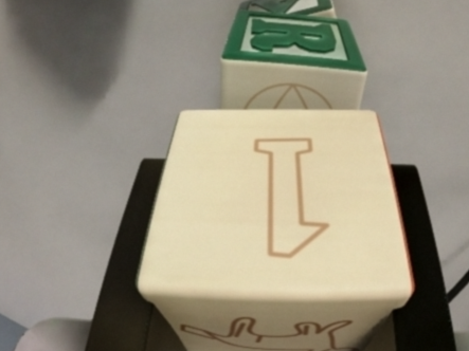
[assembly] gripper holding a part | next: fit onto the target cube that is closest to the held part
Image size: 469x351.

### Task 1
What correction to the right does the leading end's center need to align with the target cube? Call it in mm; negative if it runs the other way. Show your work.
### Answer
Leading end at [278, 169], target cube at [288, 126]
Gap along the axis ≈ 17.5 mm
Pushed straight on, it lands at [280, 114]
Its miss has a component of 7.6 px to the left
Scale that way ≈ 4.69 px/mm
Offset = 7.6 / 4.69 = 1.6 mm
Final answer: 1.6
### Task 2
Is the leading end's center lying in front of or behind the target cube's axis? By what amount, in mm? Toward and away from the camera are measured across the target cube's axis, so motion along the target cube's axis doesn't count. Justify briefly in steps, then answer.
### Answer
Leading end at [278, 169], target cube at [288, 126]
Gap along the axis ≈ 17.5 mm
Pushed straight on, it lands at [280, 114]
Its miss has a component of 11.7 px toward the viewer
Scale that way ≈ 3.86 px/mm
Offset = 11.7 / 3.86 = 3.0 mm
Final answer: 3.0 mm in front
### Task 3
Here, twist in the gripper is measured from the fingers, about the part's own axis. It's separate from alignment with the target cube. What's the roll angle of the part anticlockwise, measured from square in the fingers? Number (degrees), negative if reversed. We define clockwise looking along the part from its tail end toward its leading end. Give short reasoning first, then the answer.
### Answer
Across its leading end, its midline runs from [192, 168] to [365, 169]
Square in the fingers, that would run from [192, 167] to [365, 171]
So it's rolled about 1° anticlockwise
Final answer: 1
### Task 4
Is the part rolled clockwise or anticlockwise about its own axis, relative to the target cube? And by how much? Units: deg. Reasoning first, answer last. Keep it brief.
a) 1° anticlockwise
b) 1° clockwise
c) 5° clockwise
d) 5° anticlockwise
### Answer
Across its leading end, its midline runs from [192, 168] to [365, 169]
Matched to the target cube, that would run from [191, 163] to [363, 174]
So it's rolled about 5° anticlockwise
Final answer: d
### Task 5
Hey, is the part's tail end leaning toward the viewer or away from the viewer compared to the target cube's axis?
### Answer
Away
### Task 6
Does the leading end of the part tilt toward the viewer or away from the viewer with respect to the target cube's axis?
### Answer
Toward
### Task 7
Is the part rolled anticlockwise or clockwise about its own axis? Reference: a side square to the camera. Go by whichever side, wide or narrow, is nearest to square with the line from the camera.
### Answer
Anticlockwise
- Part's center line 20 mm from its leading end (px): [276, 272]
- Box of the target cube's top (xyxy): [219, 56, 370, 183]
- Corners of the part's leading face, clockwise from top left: [177, 106], [378, 106], [354, 216], [205, 215]
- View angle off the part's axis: 49°
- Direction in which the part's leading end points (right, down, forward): [0.03, -0.74, 0.68]
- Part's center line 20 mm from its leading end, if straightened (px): [274, 262]
